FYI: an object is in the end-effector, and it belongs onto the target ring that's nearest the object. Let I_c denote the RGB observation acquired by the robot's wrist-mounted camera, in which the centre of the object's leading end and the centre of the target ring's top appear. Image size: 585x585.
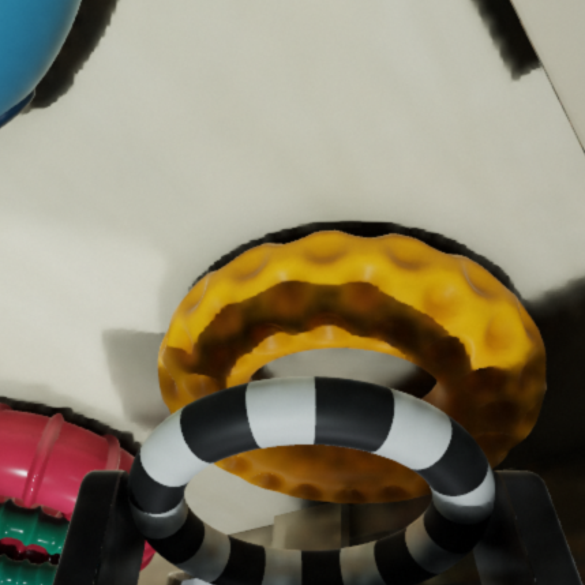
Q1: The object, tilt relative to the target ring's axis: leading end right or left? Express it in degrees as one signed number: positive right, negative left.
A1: -5
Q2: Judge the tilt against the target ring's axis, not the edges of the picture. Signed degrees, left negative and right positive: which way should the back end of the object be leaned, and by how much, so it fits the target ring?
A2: -5°
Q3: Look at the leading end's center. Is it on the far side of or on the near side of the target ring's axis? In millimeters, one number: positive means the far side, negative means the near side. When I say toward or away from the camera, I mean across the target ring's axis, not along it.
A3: -21
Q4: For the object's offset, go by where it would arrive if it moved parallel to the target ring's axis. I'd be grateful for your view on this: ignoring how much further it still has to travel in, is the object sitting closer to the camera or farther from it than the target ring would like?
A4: closer
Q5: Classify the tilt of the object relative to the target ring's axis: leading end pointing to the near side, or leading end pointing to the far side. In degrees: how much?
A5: far side, 5°
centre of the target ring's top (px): [340, 429]
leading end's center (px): [304, 482]
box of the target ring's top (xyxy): [174, 310, 525, 507]
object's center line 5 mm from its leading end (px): [305, 507]
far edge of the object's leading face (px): [305, 559]
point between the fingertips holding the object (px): [305, 480]
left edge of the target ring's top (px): [175, 419]
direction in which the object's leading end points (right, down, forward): [0.06, -0.69, 0.72]
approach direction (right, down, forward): [0.13, -0.75, 0.65]
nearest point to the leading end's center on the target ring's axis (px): [339, 535]
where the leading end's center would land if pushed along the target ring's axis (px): [310, 370]
